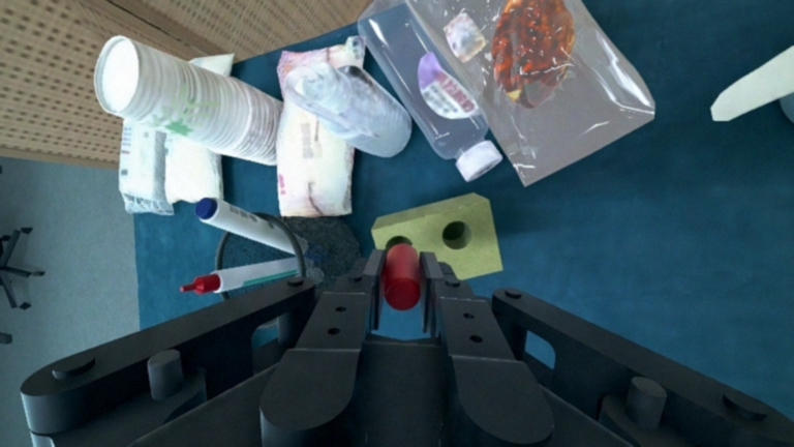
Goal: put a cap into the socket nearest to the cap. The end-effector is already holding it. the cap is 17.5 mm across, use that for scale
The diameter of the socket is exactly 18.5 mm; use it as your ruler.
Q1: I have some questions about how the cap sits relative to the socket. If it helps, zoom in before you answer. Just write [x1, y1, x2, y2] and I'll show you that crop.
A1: [340, 200, 470, 330]
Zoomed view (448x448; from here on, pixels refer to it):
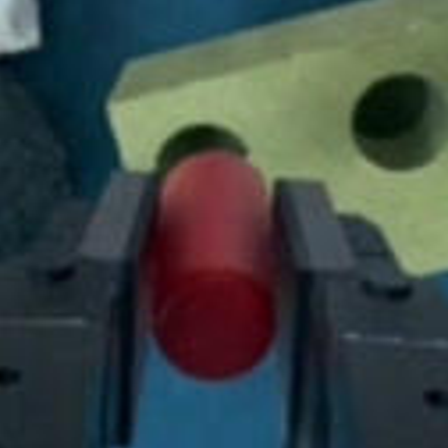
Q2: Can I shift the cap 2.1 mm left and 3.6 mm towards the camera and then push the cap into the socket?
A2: No. That move goes the wrong way. Shift the cap 2.1 mm left and 3.6 mm away from the camera. Then slide it straight in.
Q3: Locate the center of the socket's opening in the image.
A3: (204, 172)
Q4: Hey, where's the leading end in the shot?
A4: (215, 203)
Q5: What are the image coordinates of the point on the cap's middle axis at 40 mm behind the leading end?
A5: (214, 314)
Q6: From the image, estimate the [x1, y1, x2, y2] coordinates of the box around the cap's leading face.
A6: [159, 150, 271, 256]
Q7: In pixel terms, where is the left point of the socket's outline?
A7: (154, 170)
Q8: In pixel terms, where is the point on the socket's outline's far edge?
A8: (202, 219)
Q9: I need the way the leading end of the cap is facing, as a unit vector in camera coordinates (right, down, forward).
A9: [0.02, -0.20, 0.98]
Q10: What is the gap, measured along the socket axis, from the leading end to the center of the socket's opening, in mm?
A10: 27.4 mm
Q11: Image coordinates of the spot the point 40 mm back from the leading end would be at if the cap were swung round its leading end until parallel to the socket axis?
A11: (213, 317)
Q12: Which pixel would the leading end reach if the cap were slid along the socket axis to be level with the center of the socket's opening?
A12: (216, 154)
